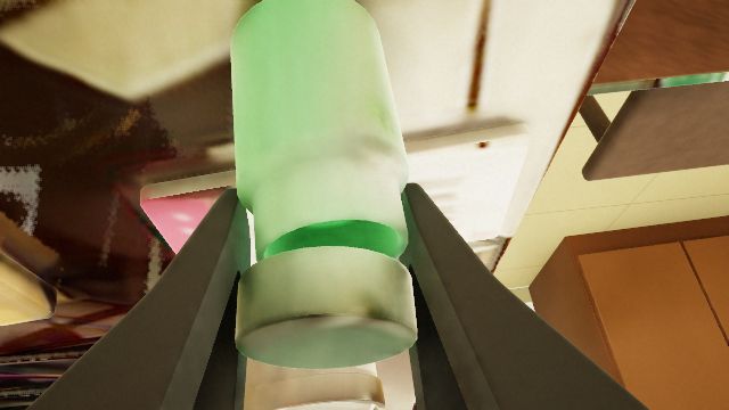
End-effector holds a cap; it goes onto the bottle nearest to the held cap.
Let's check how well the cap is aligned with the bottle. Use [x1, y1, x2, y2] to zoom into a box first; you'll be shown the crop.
[200, 80, 530, 410]
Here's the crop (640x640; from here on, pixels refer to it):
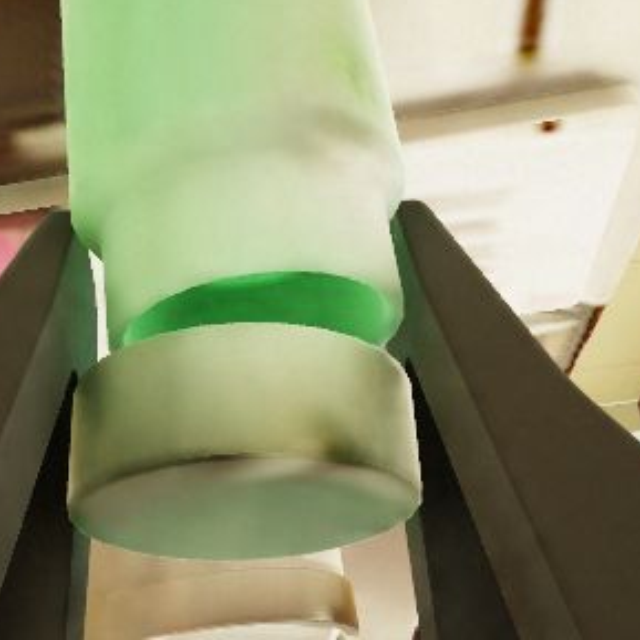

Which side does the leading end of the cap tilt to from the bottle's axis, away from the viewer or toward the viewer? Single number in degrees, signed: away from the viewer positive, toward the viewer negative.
+1.1

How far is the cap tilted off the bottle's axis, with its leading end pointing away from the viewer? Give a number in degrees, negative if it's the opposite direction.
+1.1

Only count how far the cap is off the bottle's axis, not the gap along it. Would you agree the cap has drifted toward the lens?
No

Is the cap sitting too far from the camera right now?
Yes

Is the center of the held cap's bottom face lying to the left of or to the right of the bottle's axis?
left

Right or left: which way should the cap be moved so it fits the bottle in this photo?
right

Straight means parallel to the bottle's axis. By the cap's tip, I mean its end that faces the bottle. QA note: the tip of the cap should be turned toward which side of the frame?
Left

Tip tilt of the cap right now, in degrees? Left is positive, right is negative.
-4.9°

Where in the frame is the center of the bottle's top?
(258, 337)

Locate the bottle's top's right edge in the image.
(406, 318)

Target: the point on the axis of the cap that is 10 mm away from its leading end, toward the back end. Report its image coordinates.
(246, 504)

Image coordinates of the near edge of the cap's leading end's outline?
(233, 319)

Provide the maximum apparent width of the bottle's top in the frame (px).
301 px

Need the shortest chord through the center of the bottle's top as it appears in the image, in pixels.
127 px

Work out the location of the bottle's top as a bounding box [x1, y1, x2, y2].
[106, 264, 405, 397]

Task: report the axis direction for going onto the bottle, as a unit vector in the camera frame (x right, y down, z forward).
[-0.15, -0.86, 0.49]

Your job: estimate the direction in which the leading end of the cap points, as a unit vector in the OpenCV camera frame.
[-0.06, -0.86, 0.51]

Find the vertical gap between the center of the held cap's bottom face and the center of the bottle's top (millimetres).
1.7 mm

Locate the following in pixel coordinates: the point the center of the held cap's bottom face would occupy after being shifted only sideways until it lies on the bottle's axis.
(261, 356)

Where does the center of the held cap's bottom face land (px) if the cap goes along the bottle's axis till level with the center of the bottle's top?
(241, 376)
